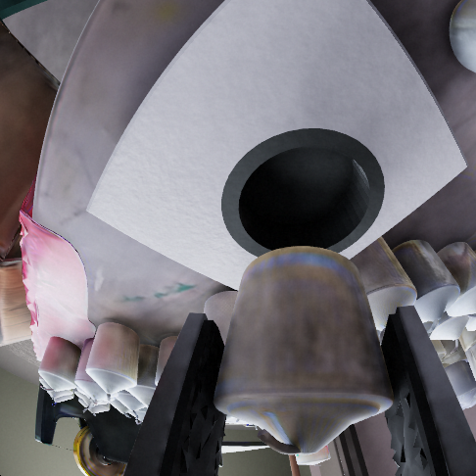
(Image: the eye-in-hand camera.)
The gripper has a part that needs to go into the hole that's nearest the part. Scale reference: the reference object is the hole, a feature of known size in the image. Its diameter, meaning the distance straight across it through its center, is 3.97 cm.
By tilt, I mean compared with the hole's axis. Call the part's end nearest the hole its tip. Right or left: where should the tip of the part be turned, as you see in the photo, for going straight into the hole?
left

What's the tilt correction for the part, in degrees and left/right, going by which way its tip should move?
9° left

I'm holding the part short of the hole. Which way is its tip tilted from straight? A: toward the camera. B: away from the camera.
B

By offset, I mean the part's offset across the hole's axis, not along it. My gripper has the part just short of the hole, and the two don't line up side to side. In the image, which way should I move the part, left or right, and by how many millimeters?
Right, 6.8 mm

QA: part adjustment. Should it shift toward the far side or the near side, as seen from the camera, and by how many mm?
Near side, 13.2 mm

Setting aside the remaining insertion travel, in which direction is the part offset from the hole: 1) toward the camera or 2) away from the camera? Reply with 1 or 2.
2

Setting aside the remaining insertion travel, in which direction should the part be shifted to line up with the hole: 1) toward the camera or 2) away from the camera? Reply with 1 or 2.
1
